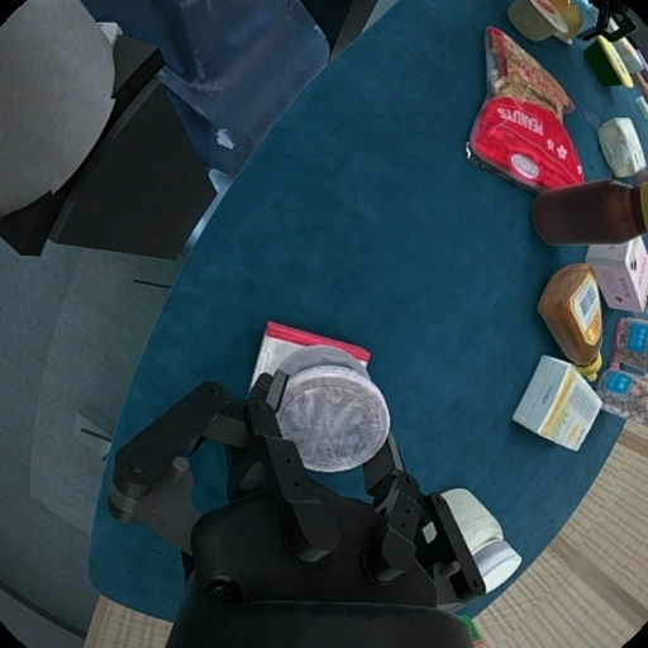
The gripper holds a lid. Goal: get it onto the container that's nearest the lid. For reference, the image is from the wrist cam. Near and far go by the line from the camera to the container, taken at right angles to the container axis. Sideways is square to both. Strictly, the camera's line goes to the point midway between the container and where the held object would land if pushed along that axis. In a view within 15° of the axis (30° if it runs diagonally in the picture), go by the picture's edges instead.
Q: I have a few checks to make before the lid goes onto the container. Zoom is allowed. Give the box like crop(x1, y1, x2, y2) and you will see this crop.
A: crop(240, 360, 410, 530)
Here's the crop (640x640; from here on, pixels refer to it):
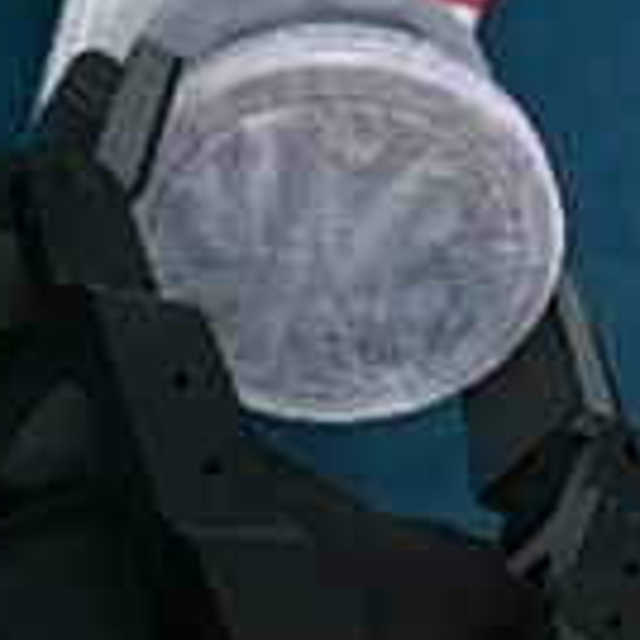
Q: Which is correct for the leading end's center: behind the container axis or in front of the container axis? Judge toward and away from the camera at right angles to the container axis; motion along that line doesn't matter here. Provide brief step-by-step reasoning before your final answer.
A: Leading end at (335, 221), container at (319, 171)
Gap along the axis ≈ 9.3 mm
Pushed straight on, it lands at (321, 194)
Its miss has a component of 21.6 px away from the viewer
Scale that way ≈ 5.85 px/mm
Offset = 21.6 / 5.85 = 3.7 mm
Answer: behind
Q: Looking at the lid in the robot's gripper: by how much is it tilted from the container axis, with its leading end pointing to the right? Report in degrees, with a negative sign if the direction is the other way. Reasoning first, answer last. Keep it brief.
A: Leading end at (335, 221)
10 mm back along its center line: (334, 261)
If it were straight, that would be at (351, 253)
The difference has a component of 17.8 px to the left
At about 7.4 px/mm, that's 17.8 / 7.4 = 2.4 mm
Its back end leans asin(2.4 / 10) = 14° that way, so its leading end points to the right
Answer: 14
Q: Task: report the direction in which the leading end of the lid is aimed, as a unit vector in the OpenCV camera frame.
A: [0.02, -0.26, 0.97]
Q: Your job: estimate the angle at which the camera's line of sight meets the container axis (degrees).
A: 27°
